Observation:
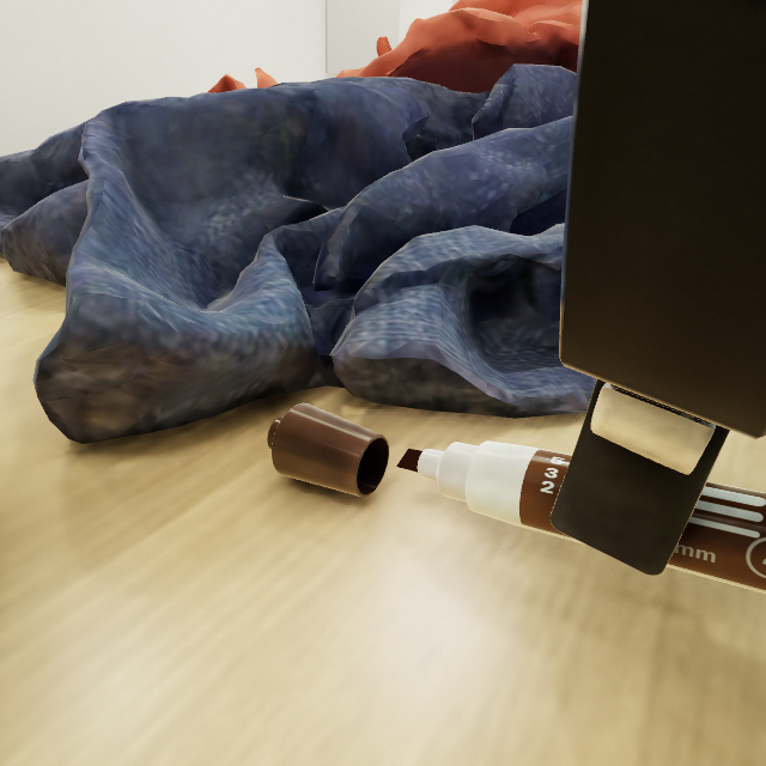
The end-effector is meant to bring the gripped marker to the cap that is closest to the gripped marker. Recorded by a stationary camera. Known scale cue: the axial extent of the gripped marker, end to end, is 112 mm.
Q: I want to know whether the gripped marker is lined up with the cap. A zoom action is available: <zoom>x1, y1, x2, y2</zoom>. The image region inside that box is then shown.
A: <zoom>300, 330, 520, 550</zoom>
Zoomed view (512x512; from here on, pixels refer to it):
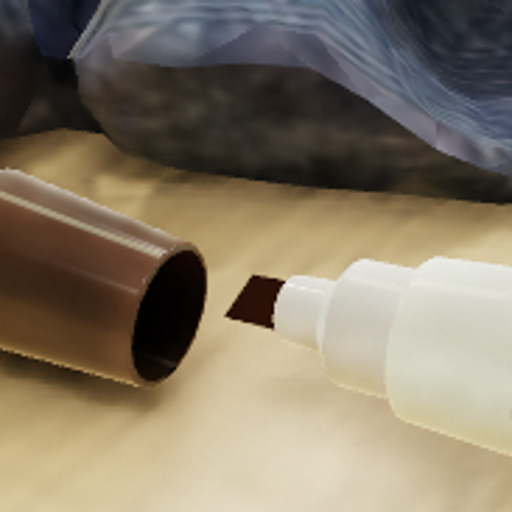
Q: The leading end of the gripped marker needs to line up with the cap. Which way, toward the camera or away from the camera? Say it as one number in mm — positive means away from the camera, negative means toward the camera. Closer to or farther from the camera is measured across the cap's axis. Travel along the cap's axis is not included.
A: -0.5
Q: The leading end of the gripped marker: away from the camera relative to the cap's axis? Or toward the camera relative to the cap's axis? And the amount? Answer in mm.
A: away, 0.5 mm
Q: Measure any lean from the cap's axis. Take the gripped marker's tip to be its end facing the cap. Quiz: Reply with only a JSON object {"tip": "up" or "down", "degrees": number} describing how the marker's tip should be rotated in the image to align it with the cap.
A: {"tip": "up", "degrees": 5}
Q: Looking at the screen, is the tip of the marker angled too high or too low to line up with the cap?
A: Too low
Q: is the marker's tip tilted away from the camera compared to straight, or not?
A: yes
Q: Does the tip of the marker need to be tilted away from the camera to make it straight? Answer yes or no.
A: no
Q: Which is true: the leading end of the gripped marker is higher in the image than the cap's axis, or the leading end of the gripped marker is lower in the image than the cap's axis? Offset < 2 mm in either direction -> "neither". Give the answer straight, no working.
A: higher
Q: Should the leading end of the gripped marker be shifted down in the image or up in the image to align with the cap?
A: down
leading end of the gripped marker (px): (231, 299)
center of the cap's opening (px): (169, 315)
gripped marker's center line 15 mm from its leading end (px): (365, 331)
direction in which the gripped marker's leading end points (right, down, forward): [-0.85, -0.15, 0.51]
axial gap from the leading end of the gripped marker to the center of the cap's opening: 5.7 mm
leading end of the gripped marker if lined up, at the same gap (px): (217, 332)
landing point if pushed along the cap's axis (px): (182, 283)
